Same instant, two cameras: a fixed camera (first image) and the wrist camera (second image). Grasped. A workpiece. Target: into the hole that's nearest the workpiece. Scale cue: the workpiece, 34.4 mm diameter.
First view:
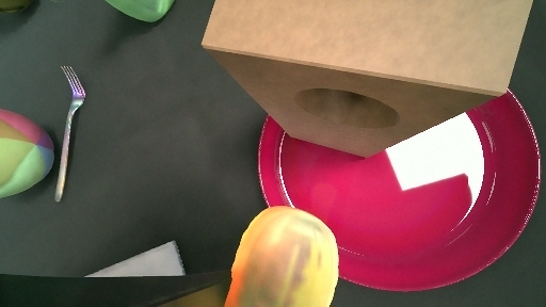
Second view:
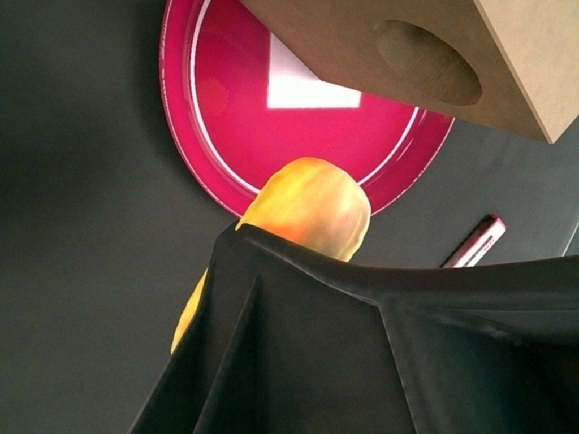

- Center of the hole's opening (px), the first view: (342, 111)
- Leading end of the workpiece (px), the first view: (301, 210)
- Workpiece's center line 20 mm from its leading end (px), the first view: (283, 266)
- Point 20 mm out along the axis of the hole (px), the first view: (326, 163)
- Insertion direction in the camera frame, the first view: [0.30, -0.95, 0.02]
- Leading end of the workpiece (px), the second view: (345, 171)
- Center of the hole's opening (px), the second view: (424, 66)
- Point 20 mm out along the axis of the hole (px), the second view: (381, 122)
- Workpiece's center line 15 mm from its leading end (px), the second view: (314, 211)
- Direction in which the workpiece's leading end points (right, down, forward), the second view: [0.60, -0.79, -0.16]
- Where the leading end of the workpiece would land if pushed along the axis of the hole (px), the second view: (430, 60)
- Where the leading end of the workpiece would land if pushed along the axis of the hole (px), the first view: (334, 105)

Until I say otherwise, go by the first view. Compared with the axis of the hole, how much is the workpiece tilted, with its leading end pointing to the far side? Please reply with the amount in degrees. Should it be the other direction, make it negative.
0

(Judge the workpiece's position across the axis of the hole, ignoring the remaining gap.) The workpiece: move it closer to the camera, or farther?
Farther

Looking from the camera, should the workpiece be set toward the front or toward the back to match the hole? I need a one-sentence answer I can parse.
It should be set toward the back.

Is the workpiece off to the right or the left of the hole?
It's off to the left.

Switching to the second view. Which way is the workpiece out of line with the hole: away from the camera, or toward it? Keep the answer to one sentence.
It is out of line toward the camera.

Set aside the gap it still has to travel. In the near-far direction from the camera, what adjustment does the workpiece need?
Move it farther from the camera.
